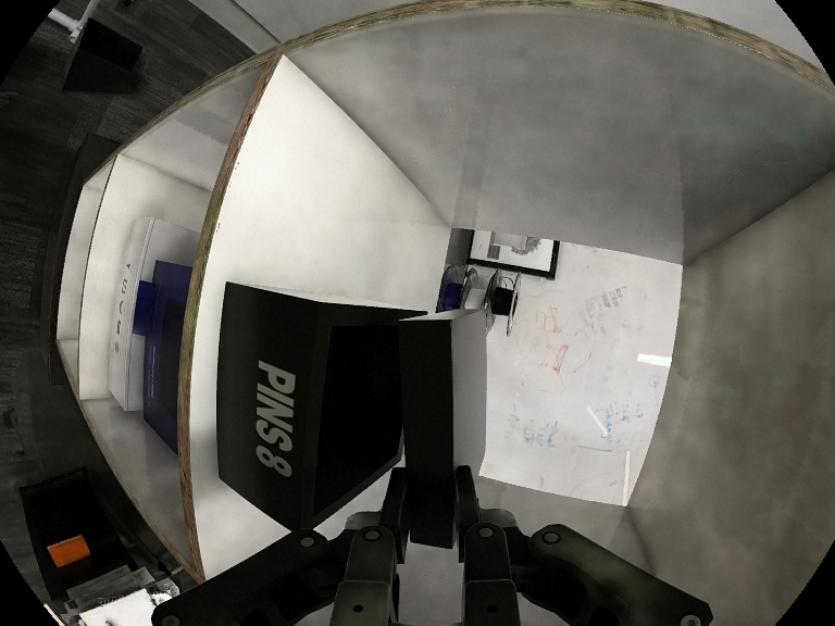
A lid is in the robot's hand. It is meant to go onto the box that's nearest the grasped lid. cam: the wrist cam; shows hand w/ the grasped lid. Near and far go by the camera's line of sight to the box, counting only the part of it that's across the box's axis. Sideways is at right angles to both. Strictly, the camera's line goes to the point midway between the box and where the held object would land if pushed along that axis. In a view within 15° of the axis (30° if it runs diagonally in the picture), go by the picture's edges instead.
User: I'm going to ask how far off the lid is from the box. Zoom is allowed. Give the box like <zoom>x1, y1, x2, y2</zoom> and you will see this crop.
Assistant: <zoom>170, 196, 600, 626</zoom>
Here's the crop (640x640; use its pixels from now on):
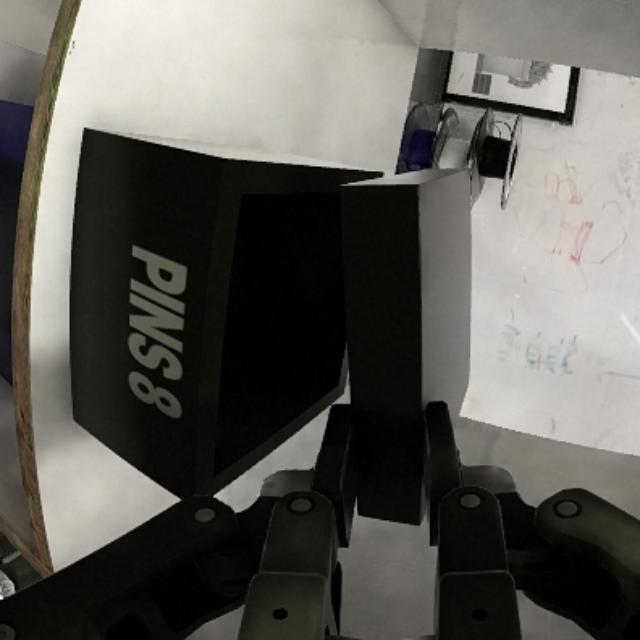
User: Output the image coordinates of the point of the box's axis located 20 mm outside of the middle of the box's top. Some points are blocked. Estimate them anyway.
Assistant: [358, 337]
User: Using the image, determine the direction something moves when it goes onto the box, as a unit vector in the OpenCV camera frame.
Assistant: [-0.91, -0.18, 0.38]
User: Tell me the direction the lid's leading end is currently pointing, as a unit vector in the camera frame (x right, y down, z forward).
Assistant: [-0.94, 0.02, 0.33]
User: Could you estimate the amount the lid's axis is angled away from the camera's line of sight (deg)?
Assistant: 75°
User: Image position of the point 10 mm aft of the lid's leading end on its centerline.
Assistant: [428, 318]
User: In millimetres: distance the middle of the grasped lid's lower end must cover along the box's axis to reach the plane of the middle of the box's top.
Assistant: 25.1 mm
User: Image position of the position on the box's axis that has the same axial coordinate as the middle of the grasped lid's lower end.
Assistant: [373, 342]
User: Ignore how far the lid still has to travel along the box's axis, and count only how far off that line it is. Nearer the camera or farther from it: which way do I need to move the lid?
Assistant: Nearer the camera.
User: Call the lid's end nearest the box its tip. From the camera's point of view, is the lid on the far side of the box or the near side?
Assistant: The far side
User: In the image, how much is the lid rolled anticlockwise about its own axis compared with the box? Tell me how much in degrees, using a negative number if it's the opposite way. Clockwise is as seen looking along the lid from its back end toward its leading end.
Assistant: 4
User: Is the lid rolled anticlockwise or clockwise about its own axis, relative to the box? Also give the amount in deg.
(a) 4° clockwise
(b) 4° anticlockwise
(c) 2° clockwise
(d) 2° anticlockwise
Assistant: b
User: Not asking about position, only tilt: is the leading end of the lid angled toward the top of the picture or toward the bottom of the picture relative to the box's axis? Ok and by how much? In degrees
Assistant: Down, 12°
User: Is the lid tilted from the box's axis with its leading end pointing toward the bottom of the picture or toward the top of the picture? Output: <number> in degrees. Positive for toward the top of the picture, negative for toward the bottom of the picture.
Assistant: -12
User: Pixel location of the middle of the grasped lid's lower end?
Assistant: [400, 316]
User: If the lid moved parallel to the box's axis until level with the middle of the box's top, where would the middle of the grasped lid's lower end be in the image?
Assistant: [336, 297]
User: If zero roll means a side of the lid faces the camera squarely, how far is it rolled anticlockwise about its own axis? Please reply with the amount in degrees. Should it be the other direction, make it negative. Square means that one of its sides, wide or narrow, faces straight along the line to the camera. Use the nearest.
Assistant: 20
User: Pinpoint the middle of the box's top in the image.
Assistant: [303, 318]
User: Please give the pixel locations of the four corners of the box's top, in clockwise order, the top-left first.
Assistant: [224, 156], [384, 170], [343, 394], [195, 511]
